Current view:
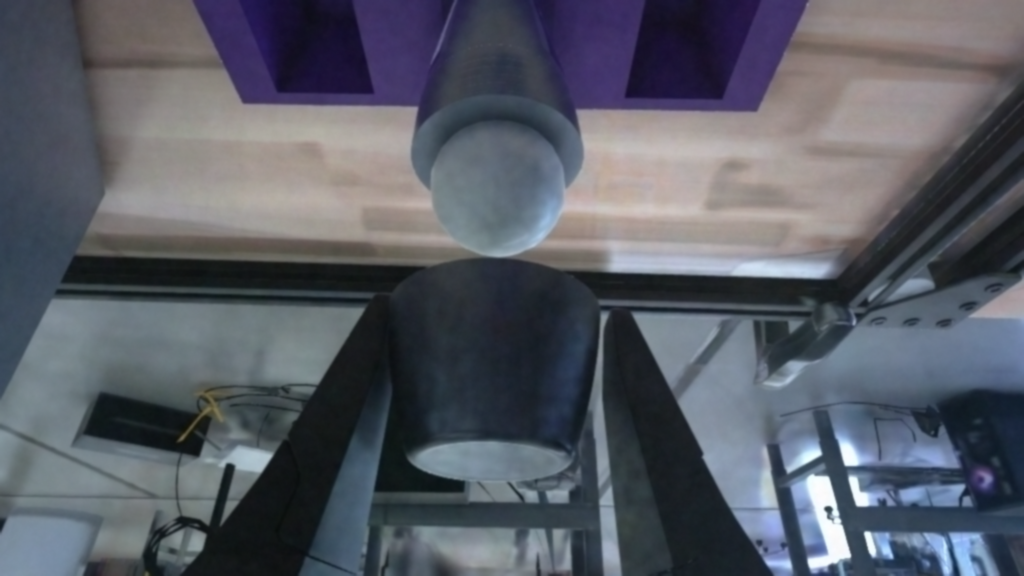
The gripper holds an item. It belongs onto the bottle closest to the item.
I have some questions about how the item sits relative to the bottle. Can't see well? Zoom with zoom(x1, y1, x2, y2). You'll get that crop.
zoom(330, 120, 750, 540)
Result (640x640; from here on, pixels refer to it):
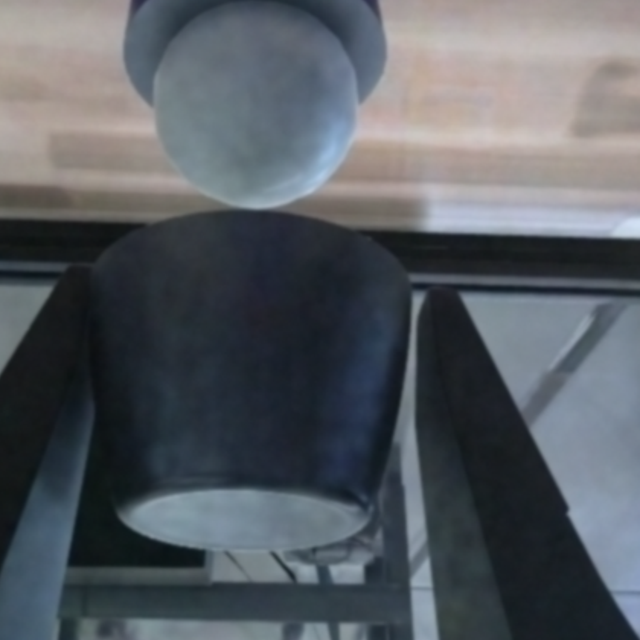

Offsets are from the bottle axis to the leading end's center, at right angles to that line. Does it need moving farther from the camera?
Yes.

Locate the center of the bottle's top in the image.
(253, 187)

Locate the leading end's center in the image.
(251, 299)

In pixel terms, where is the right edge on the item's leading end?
(410, 305)

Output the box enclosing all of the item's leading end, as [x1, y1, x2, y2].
[89, 208, 412, 365]

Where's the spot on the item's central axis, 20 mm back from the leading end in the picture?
(245, 435)

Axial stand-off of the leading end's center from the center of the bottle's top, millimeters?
20.6 mm

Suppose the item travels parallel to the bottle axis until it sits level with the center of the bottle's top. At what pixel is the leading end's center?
(255, 181)

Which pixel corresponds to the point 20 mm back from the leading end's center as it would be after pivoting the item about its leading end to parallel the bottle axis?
(246, 435)

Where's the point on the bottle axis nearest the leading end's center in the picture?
(249, 304)

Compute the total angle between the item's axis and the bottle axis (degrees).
0
